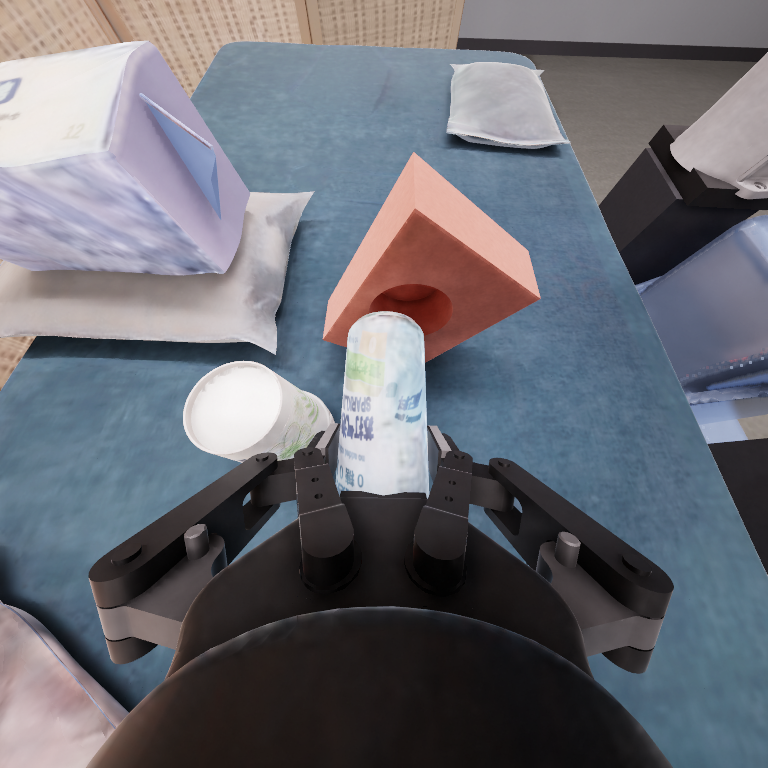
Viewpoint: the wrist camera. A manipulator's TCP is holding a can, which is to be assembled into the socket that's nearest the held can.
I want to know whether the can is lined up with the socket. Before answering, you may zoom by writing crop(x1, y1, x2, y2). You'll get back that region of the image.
crop(240, 190, 590, 540)
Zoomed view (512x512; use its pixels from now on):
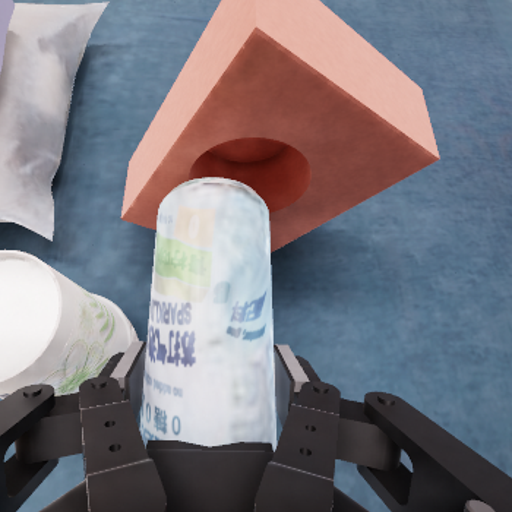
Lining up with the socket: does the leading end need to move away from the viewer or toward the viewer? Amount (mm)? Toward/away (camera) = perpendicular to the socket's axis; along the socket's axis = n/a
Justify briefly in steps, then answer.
Leading end at x=213, y=205, socket at x=248, y=183
Gap along the axis ≈ 6.1 mm
Pushed straight in, it lands at x=214, y=195
Its miss has a component of 12.4 px away from the viewer
Scale that way ≈ 1.24 px/mm
Offset = 12.4 / 1.24 = 10.0 mm
Answer: toward, 10.0 mm
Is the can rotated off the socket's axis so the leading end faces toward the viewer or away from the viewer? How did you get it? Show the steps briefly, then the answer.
If it were straight, the can would be seen about 56° from end-on
It's seen about 58° from end-on
Its back end leans 58 - 56 = 2° away from the viewer, so its leading end points toward the viewer
Answer: toward
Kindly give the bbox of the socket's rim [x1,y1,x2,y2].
[188, 137, 311, 216]
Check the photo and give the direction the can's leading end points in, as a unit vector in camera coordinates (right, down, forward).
[0.03, -0.95, 0.32]
